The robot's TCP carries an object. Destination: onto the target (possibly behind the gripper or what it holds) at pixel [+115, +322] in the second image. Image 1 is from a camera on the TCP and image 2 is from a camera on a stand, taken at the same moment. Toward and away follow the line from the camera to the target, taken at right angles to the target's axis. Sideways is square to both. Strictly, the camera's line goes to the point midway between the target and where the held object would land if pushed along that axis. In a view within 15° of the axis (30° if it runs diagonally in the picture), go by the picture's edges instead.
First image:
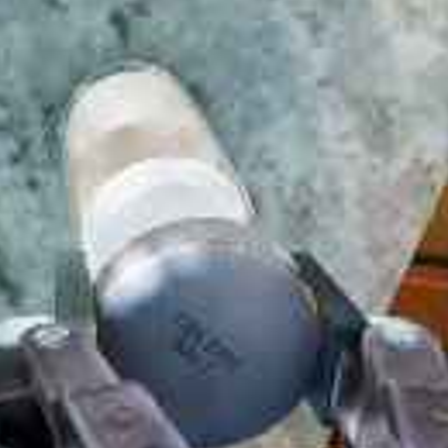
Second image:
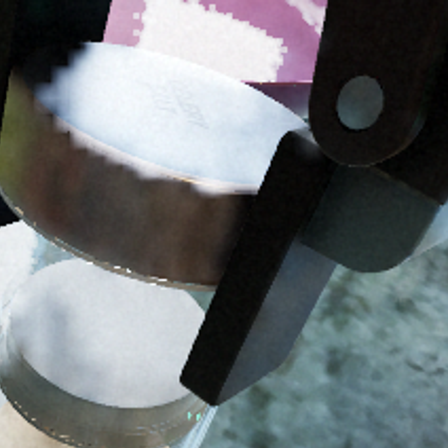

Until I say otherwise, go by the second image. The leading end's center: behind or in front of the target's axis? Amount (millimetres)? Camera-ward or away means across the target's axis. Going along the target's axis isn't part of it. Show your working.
The second image: leading end at [145, 206], target at [115, 322]
The first image: leading end at [193, 318], target at [172, 257]
Let g be the gap along the axis, d the offset away from the second image's camera, and s the offset to the right in the second image
s ≈ -0.1 mm
In the second image it looks 17.3 mm out along the axis: 0.75 g + 0.66 d = 17.3
In the first image it looks 13.2 mm out along the axis: 0.55 g - 0.82 d - 0.16 s = 13.2
Solving: g = 23.4 mm, d = -0.4 mm
So: In front, 0.4 mm

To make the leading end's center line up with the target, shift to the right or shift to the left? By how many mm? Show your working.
Leading end at [145, 206], target at [115, 322]
Gap along the axis ≈ 23.5 mm
Pushed straight on, it lands at [114, 323]
Its miss has a component of 0.8 px to the left
Scale that way ≈ 5.78 px/mm
Offset = 0.8 / 5.78 = 0.1 mm
So: Right, 0.1 mm

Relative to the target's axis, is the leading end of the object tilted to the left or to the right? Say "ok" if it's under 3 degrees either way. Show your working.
Leading end at [145, 206]
10 mm back along its center line: [167, 139]
If it were straight, that would be at [162, 144]
The difference has a component of 3.2 px to the right
At about 7.17 px/mm, that's 3.2 / 7.17 = 0.4 mm
Its rear end leans asin(0.4 / 10) = 2° that way, so its leading end points to the left
So: ok

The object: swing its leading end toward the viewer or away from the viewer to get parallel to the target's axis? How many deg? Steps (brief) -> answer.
Leading end at [145, 206]
10 mm back along its center line: [167, 139]
If it were straight, that would be at [162, 144]
The difference has a component of 6.8 px away from the viewer
At about 3.94 px/mm, that's 6.8 / 3.94 = 1.7 mm
Its rear end leans asin(1.7 / 10) = 10° that way, so its leading end points toward the viewer
So: Away, 10 degrees
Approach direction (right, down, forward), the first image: [-0.06, -0.50, 0.86]
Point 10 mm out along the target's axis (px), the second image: [127, 276]
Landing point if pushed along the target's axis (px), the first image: [172, 259]
